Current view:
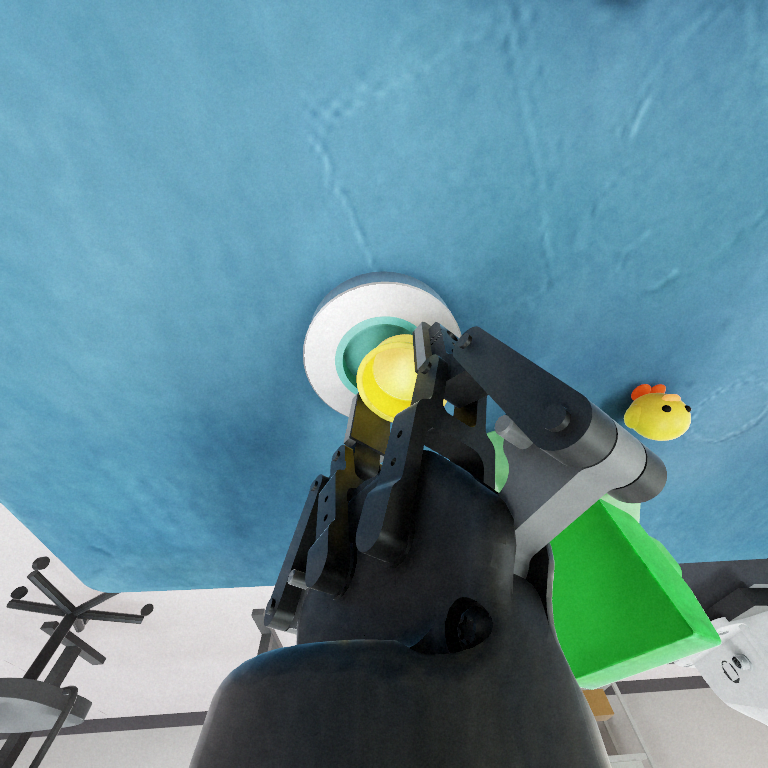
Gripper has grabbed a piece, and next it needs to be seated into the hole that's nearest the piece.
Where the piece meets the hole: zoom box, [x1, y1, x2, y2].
[330, 200, 580, 450]
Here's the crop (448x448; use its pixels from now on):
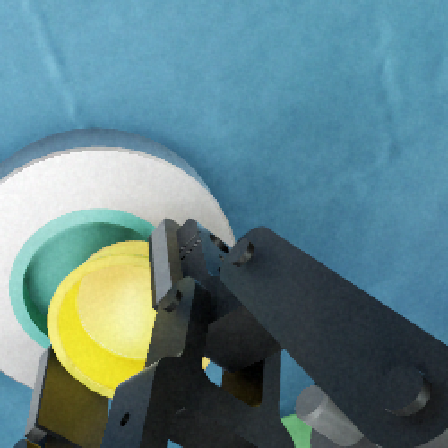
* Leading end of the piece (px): (138, 303)
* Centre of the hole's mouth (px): (96, 291)
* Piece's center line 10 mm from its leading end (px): (133, 319)
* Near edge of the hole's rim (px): (84, 223)
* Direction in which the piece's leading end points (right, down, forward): [0.20, -0.49, 0.85]
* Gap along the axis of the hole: 5.4 mm
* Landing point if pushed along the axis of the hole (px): (136, 294)
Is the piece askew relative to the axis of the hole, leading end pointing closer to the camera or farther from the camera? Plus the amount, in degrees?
5.4° farther
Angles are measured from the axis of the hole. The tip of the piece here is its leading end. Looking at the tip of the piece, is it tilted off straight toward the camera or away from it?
Away
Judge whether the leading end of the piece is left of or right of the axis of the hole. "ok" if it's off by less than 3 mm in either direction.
Right
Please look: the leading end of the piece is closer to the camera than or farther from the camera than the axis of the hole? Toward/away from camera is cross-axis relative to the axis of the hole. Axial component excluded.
Farther
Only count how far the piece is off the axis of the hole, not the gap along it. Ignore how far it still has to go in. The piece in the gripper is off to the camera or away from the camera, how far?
Away from the camera, 3.5 mm.
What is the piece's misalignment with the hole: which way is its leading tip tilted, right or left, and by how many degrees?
Right, 13.9 degrees
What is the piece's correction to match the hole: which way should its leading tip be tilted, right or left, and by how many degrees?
Left, 13.9 degrees
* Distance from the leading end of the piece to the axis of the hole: 12.5 mm
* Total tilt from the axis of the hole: 14.9°
